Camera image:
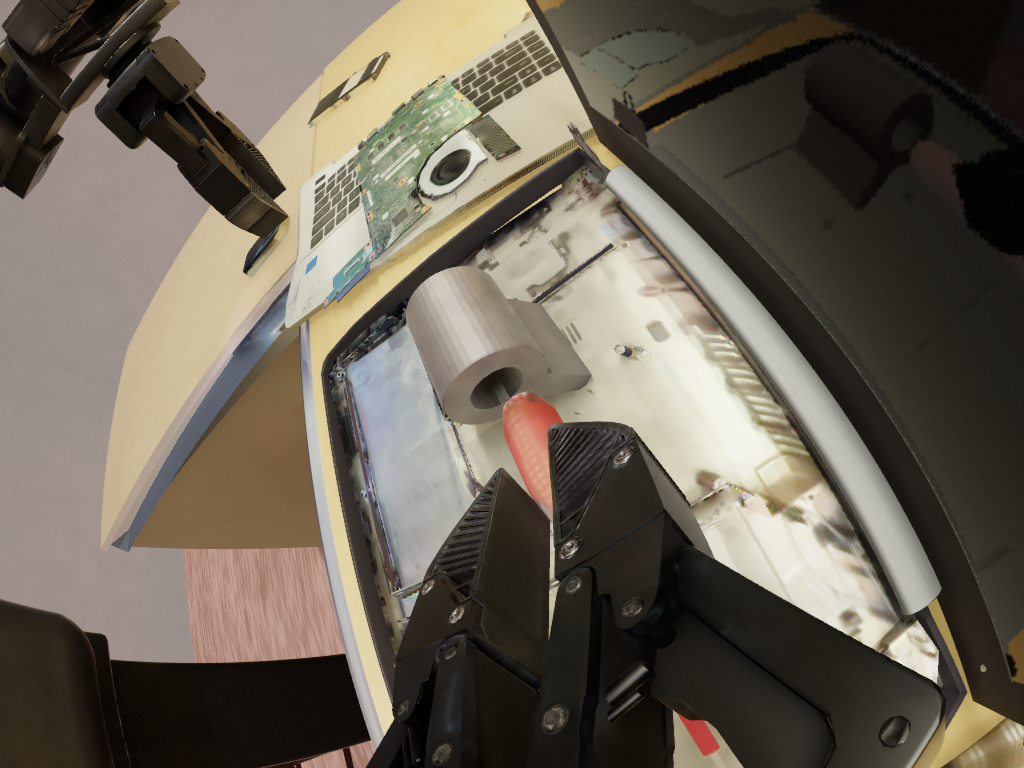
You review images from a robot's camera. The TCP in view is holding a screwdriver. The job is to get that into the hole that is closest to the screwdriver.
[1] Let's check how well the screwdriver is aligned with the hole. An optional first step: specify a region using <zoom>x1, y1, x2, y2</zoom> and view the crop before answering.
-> <zoom>420, 300, 600, 480</zoom>
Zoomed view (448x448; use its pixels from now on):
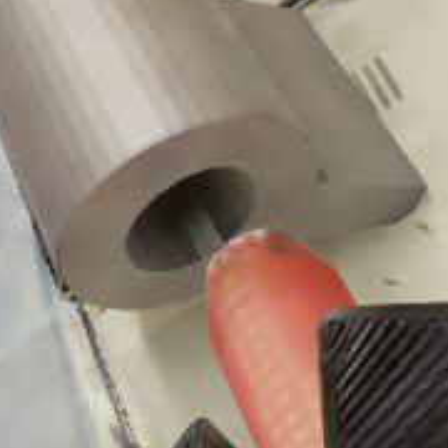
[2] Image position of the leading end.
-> (243, 254)
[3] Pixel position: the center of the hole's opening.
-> (192, 221)
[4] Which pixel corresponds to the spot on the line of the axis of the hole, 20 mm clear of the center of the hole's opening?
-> (244, 316)
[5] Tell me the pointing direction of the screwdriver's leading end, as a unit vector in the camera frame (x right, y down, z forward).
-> [-0.38, -0.71, 0.59]
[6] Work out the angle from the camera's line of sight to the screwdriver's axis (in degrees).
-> 56°
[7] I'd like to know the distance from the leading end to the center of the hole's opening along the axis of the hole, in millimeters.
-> 11.0 mm
